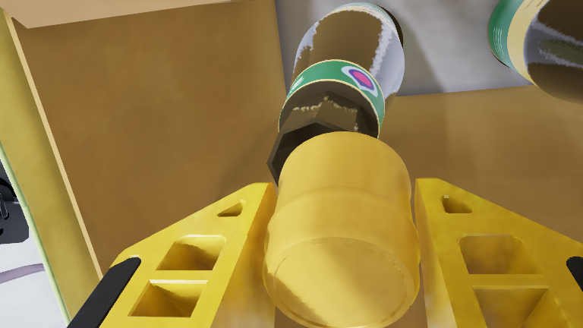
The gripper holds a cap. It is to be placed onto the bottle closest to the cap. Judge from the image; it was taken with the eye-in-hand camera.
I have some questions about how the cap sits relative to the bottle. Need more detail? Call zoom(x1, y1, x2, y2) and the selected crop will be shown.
zoom(200, 58, 470, 328)
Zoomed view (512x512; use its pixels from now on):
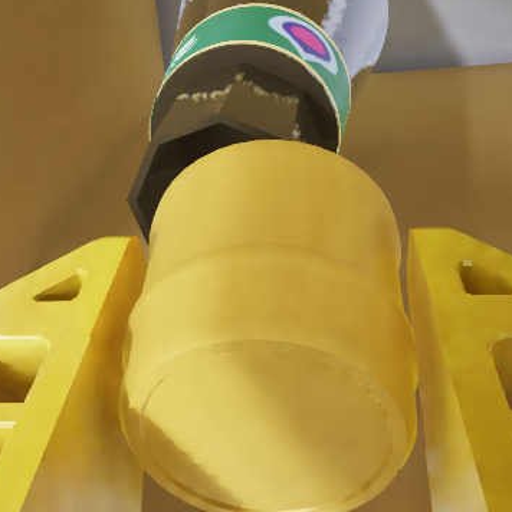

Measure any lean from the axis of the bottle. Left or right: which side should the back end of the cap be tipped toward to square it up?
Left

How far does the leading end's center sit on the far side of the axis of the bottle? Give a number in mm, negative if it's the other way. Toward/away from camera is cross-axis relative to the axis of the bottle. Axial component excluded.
0

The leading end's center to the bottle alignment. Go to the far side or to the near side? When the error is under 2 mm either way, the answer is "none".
none

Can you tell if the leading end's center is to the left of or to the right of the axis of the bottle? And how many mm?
9 mm right

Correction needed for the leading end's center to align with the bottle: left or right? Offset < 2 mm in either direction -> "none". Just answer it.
Left

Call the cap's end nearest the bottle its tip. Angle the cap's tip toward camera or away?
away

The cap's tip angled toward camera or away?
toward
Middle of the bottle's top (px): [219, 205]
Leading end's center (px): [272, 243]
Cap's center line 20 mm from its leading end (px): [268, 346]
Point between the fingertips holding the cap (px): [268, 254]
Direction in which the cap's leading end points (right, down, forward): [0.12, -0.58, 0.81]
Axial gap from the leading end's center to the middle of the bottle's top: 8 mm
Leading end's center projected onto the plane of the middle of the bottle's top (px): [276, 221]
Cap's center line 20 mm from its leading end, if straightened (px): [260, 315]
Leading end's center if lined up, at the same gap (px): [212, 226]
